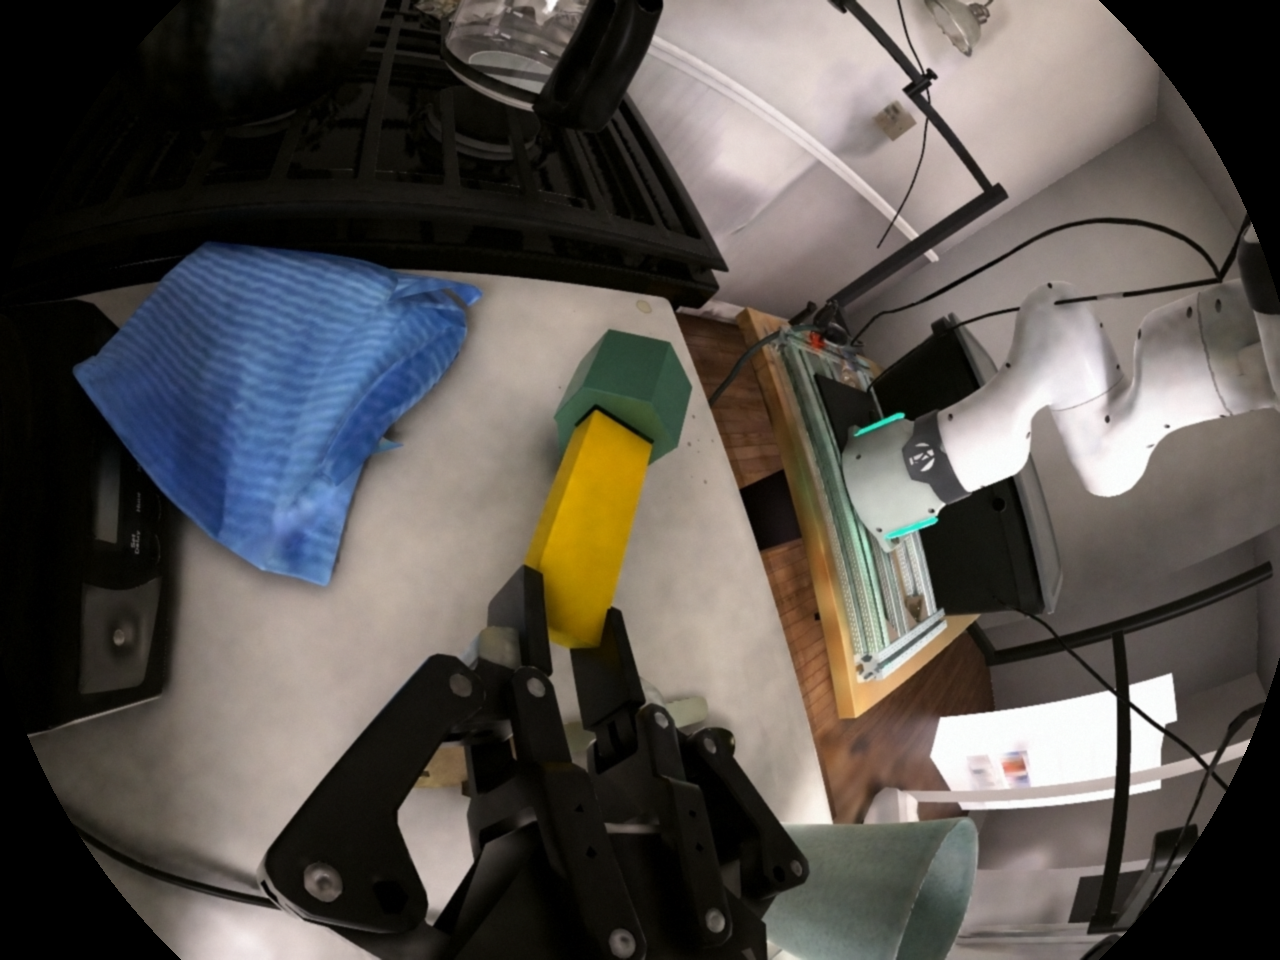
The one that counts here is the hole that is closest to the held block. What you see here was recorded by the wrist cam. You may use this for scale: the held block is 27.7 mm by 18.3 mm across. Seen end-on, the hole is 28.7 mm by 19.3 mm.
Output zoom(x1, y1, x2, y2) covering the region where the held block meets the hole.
zoom(420, 330, 810, 720)
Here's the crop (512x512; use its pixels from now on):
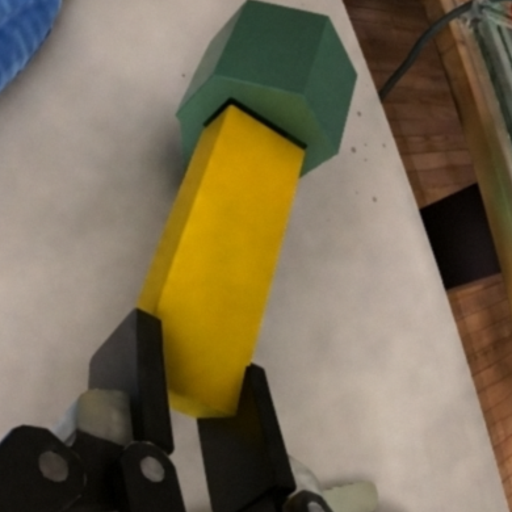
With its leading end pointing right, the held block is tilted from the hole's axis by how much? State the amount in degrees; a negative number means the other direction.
-1
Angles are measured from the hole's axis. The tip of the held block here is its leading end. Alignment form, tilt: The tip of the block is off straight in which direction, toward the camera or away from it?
The tip is off straight by 2° away from the camera.
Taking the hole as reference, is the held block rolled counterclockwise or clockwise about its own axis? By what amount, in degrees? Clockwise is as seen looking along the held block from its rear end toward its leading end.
Clockwise, 1°
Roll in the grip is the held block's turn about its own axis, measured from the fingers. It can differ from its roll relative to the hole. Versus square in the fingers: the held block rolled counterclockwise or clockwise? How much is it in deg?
Counterclockwise, 8°
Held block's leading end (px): [253, 140]
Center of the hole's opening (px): [254, 135]
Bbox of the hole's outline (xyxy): [201, 96, 309, 169]
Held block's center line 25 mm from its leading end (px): [232, 206]
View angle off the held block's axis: 52°
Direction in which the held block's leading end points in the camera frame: [0.21, -0.80, 0.56]
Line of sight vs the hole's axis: 54°
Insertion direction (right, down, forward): [0.24, -0.82, 0.53]
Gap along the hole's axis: 2.0 mm
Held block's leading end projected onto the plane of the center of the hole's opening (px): [255, 135]
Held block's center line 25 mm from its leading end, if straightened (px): [229, 207]
